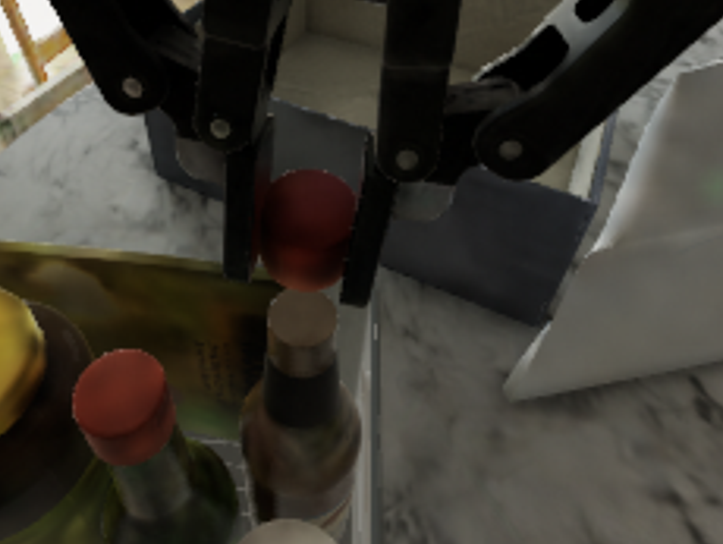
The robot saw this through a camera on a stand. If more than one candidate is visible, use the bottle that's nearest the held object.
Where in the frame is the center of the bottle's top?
(302, 315)
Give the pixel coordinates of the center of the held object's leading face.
(305, 249)
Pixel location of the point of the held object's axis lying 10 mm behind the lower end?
(308, 228)
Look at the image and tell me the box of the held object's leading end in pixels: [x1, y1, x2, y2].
[259, 211, 352, 291]
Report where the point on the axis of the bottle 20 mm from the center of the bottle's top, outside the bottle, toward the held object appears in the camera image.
(302, 275)
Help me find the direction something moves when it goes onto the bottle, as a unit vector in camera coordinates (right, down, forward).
[0.02, 0.75, 0.66]
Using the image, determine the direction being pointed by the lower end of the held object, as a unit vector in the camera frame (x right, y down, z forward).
[-0.03, 0.66, 0.75]
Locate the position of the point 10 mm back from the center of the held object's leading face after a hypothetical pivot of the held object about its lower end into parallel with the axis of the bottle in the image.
(306, 224)
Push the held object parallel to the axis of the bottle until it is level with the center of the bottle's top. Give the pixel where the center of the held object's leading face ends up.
(304, 315)
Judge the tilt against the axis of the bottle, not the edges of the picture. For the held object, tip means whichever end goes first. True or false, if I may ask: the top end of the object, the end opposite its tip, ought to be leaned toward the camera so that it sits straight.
False
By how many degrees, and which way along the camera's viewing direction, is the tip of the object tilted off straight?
7° away from the camera
